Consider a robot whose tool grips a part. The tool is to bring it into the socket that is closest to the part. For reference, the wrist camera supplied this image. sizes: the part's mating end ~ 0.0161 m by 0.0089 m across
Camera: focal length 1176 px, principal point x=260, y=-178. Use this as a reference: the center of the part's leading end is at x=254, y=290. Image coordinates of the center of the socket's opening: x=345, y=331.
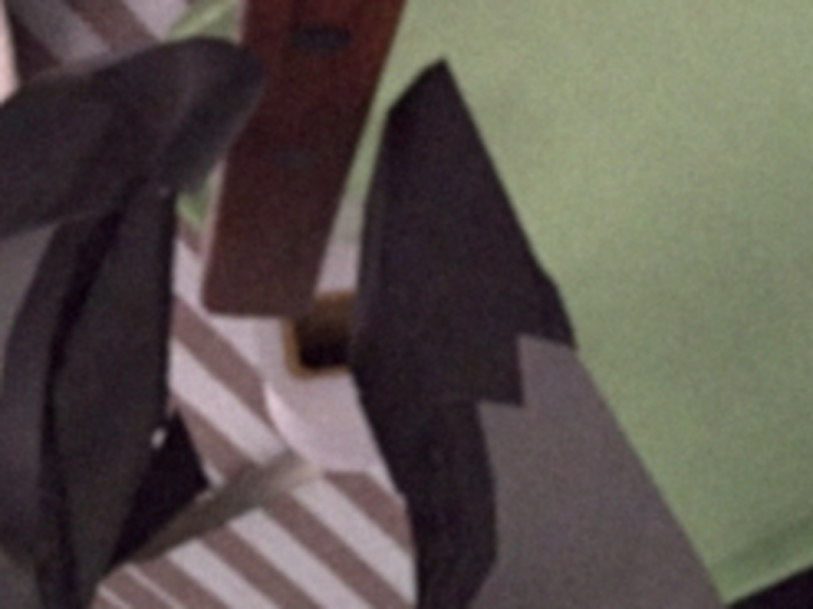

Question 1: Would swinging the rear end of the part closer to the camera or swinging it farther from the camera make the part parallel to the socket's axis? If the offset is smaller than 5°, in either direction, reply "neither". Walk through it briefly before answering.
Leading end at x=254, y=290
50 mm back along its center line: x=282, y=157
If it were straight, that would be at x=223, y=138
The difference has a component of 23.6 px closer to the camera
At about 8.51 px/mm, that's 23.6 / 8.51 = 2.8 mm
Its rear end leans asin(2.8 / 50) = 3° that way, so its leading end points farther from the camera
=> neither

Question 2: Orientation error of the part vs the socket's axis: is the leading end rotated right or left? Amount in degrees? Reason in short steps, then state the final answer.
Leading end at x=254, y=290
50 mm back along its center line: x=282, y=157
If it were straight, that would be at x=223, y=138
The difference has a component of 57.2 px right
At about 9.04 px/mm, that's 57.2 / 9.04 = 6.3 mm
Its rear end leans asin(6.3 / 50) = 7° that way, so its leading end points left
=> Left, 7°

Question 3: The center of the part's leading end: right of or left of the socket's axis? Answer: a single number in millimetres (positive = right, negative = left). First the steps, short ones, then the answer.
Leading end at x=254, y=290, socket at x=345, y=331
Gap along the axis ≈ 69.7 mm
Pushed straight in, it lands at x=279, y=415
Its miss has a component of 74.1 px left
Scale that way ≈ 5.19 px/mm
Offset = 74.1 / 5.19 = 14.3 mm
=> -14.3

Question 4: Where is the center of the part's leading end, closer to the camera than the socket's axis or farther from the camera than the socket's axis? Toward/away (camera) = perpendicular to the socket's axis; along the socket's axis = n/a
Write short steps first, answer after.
Leading end at x=254, y=290, socket at x=345, y=331
Gap along the axis ≈ 69.7 mm
Pushed straight in, it lands at x=279, y=415
Its miss has a component of 76.5 px closer to the camera
Scale that way ≈ 5.54 px/mm
Offset = 76.5 / 5.54 = 13.8 mm
=> Closer

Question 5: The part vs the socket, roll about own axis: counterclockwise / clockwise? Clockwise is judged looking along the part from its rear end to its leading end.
Clockwise

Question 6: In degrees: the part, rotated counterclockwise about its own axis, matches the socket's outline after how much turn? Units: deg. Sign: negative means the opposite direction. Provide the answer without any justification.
6
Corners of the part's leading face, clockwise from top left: x=208, y=259, x=300, y=263, x=300, y=323, x=206, y=319
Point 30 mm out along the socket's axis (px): x=343, y=278
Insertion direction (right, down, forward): [0.06, 0.64, 0.76]
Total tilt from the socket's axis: 8°
